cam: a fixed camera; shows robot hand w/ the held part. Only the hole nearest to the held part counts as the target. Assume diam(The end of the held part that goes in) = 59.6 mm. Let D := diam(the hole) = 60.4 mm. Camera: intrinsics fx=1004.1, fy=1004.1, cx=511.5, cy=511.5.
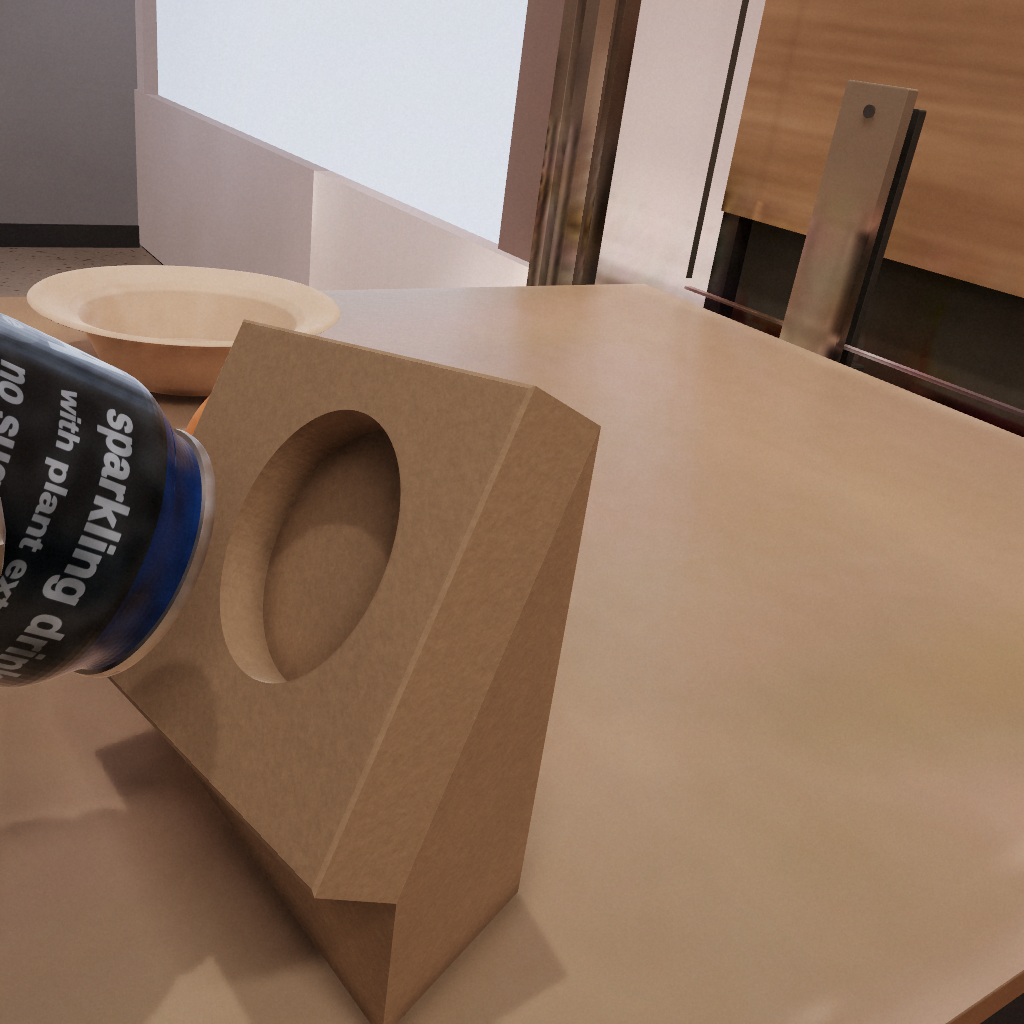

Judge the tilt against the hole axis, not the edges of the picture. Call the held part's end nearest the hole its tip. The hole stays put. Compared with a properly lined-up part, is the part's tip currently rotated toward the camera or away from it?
The tip is rotated 4.1° away from the camera.
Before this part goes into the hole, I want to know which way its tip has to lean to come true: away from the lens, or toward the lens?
Toward the lens
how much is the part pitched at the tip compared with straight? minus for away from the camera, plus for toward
-4.1°
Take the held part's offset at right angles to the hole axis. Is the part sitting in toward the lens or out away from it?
out
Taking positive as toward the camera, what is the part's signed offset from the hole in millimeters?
-22.8 mm
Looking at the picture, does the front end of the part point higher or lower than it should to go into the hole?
lower
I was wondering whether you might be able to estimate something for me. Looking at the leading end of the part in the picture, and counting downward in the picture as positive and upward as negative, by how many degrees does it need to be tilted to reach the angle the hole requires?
-1.6°
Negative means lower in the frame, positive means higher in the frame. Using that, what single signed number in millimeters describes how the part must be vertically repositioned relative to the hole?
+13.2 mm
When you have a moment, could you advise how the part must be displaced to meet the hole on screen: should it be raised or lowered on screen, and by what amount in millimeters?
Raised, 13.2 mm
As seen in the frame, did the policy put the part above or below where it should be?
Below
